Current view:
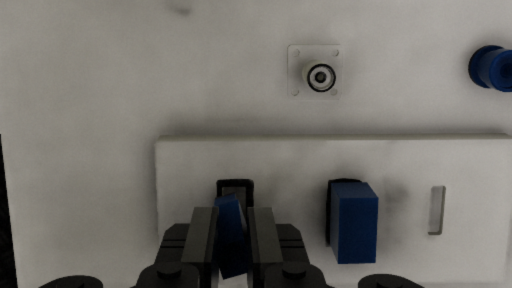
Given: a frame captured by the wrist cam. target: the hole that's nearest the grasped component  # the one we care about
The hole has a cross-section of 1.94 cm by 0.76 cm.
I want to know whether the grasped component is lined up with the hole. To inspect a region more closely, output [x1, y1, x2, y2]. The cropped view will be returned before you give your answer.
[150, 158, 280, 288]
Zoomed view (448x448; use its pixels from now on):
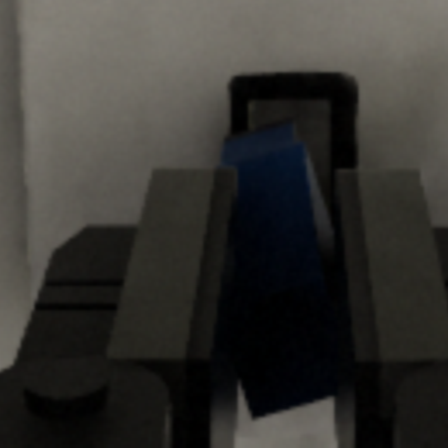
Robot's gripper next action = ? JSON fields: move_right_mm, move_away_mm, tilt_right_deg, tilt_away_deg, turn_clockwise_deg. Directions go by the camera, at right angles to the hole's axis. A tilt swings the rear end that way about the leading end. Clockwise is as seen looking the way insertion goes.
{"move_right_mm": 0.2, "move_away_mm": 0.5, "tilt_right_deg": 0, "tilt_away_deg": -2, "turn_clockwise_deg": 17}
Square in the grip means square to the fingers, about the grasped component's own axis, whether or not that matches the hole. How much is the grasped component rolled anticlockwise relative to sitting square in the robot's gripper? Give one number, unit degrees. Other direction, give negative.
17
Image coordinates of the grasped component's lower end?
(288,217)
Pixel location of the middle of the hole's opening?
(290,197)
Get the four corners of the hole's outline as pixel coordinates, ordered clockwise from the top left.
(248,99), (330,98), (331,293), (251,294)
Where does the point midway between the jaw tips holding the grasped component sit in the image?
(285,315)
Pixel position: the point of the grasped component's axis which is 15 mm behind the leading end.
(287,289)
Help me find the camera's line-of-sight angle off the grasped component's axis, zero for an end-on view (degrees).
23
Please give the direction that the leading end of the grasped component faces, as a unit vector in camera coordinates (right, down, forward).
[-0.04, -0.27, 0.96]
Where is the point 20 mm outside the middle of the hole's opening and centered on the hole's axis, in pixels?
(288,284)
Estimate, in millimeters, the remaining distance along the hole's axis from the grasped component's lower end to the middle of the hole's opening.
6 mm
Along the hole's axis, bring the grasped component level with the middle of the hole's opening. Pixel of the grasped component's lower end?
(288,192)
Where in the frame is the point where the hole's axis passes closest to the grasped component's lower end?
(289,222)
